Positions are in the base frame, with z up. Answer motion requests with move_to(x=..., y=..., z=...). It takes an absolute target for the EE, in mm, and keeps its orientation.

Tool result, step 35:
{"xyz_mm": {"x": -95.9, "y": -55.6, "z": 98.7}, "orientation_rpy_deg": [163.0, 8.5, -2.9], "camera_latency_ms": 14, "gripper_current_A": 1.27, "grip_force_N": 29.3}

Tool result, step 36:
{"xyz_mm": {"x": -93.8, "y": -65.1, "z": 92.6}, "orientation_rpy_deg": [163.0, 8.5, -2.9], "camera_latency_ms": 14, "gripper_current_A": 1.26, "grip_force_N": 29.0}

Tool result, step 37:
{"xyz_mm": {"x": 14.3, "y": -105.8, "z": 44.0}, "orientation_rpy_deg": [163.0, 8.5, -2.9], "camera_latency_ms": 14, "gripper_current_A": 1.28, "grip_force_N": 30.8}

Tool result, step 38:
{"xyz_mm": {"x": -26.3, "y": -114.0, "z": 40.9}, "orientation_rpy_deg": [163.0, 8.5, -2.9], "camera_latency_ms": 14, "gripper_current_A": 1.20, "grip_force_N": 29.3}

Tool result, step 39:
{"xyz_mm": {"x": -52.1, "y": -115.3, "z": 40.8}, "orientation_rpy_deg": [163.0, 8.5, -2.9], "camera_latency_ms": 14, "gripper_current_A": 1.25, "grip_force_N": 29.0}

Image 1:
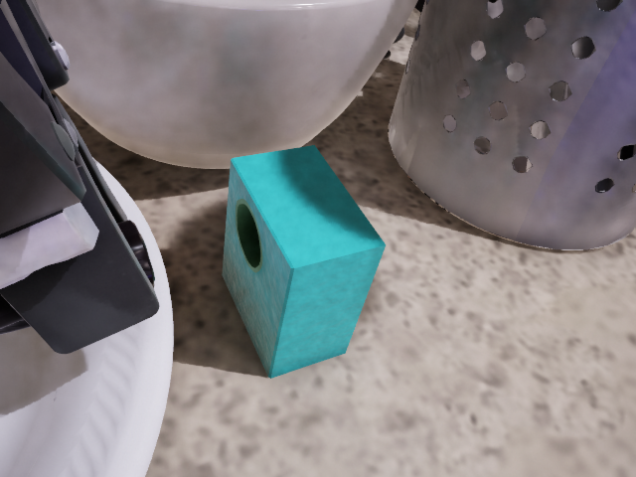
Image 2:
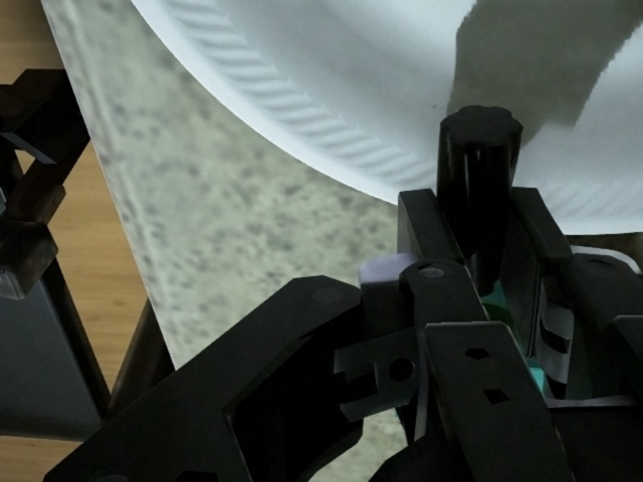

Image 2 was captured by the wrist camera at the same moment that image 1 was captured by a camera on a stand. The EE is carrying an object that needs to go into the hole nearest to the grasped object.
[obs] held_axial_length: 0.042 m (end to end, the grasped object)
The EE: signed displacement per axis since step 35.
{"x": 43.8, "y": -59.7, "z": -57.9}
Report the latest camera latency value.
14 ms
